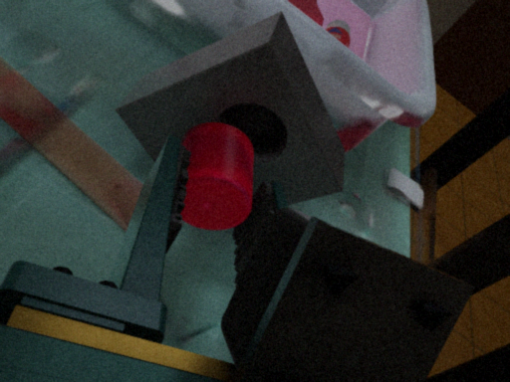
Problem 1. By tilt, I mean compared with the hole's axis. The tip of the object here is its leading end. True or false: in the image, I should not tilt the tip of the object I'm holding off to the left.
True
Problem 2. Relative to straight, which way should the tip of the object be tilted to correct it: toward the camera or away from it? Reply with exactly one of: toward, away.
away
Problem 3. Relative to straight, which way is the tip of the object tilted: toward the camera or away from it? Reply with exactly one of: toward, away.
toward
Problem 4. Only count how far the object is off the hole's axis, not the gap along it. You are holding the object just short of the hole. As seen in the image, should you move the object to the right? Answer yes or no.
Yes
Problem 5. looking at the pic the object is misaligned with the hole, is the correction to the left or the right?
to the right
